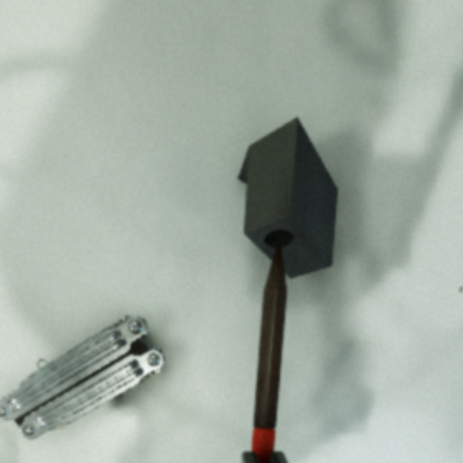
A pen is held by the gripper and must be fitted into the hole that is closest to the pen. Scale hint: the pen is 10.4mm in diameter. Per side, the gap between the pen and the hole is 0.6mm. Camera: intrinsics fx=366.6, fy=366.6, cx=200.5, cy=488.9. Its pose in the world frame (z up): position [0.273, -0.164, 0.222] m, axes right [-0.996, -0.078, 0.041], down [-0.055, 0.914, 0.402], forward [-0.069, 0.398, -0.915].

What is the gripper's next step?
Swing the pen's back end 7° nearer to the camera, pivoting on its leading end. Move the pen 0.0038 m nearer to the camera. Then push it straight in.
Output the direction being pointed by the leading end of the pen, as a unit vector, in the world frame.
[0.02, -0.97, -0.23]
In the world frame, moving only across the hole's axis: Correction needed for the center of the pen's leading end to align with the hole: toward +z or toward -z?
+z
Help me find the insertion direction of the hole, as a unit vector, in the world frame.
[0.00, -0.94, -0.34]
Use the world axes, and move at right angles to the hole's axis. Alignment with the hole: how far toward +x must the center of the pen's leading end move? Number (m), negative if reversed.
0.0010
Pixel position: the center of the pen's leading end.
(278, 246)
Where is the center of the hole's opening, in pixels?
(278, 239)
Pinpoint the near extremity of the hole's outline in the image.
(279, 229)
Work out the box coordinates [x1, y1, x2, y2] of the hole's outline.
[264, 229, 293, 247]
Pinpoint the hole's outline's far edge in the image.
(278, 247)
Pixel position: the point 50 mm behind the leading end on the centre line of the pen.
(268, 371)
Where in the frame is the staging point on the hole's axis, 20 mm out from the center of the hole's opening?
(275, 289)
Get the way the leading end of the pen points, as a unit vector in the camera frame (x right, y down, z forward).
[0.05, -0.98, -0.18]
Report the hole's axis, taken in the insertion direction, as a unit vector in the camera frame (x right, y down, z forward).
[0.06, -1.00, -0.06]
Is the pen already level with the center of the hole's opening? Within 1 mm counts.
yes
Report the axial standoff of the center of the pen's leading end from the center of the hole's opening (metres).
0.0008 m
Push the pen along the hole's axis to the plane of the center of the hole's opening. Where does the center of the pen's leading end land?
(278, 244)
